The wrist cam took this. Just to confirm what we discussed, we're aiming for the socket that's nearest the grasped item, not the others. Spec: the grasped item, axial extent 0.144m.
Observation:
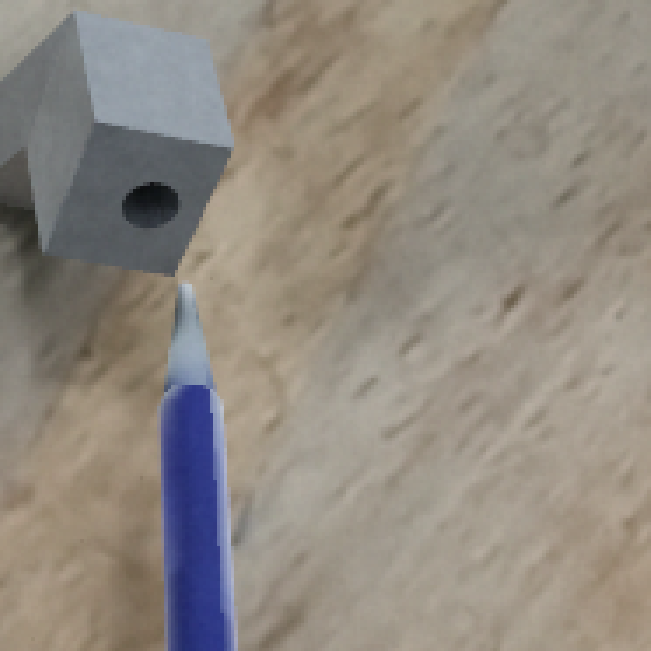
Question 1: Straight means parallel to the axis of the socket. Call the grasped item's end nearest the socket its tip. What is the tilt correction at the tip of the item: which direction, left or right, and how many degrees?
Left, 7°
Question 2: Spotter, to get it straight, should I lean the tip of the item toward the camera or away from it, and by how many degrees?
Away from the camera, 2°
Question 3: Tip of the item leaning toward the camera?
Yes
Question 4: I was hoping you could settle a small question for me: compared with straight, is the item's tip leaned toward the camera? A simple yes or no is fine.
Yes
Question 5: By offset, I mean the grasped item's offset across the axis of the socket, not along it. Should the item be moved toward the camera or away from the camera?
away from the camera
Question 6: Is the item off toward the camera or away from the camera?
toward the camera
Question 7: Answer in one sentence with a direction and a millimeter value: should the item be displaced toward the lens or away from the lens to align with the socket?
It should be displaced 4.8 mm away from the lens.
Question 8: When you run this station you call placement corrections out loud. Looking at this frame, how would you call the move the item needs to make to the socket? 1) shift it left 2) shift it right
1
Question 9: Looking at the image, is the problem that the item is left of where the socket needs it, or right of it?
It's right of it.
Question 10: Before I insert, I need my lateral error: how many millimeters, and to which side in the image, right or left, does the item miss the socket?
2.7 mm, right
